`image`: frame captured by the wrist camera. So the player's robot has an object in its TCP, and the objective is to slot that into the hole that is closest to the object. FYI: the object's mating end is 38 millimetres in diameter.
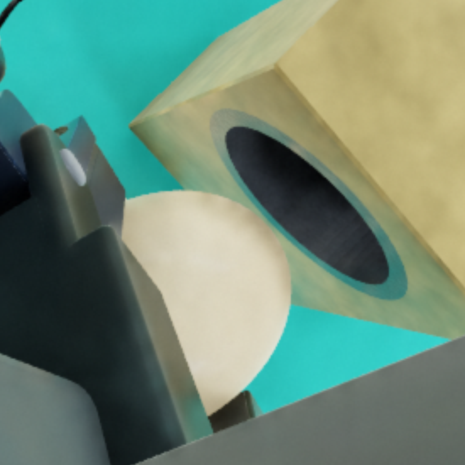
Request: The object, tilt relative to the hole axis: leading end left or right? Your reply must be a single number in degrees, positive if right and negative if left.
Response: 14
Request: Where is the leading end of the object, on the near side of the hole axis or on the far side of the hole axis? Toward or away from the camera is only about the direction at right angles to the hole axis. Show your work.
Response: Leading end at (276, 240), hole at (304, 207)
Gap along the axis ≈ 10.8 mm
Pushed straight in, it lands at (316, 199)
Its miss has a component of 14.0 px to the near side
Scale that way ≈ 1.61 px/mm
Offset = 14.0 / 1.61 = 8.7 mm
Final answer: near side
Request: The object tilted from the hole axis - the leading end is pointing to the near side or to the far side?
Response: near side
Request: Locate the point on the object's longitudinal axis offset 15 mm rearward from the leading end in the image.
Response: (206, 281)
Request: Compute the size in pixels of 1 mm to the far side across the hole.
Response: 1.5
